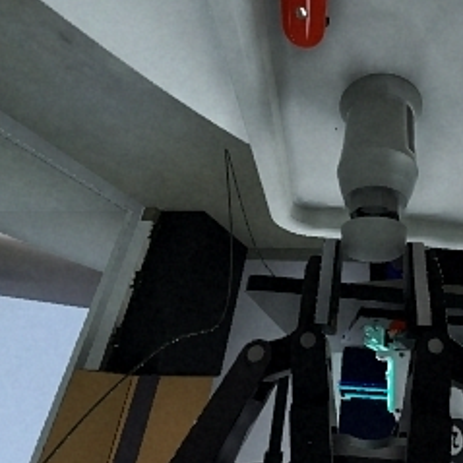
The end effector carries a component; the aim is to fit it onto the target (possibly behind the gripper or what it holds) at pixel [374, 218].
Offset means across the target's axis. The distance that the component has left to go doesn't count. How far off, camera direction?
3.2 mm too close to the camera.
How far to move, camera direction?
3.2 mm away from the camera.
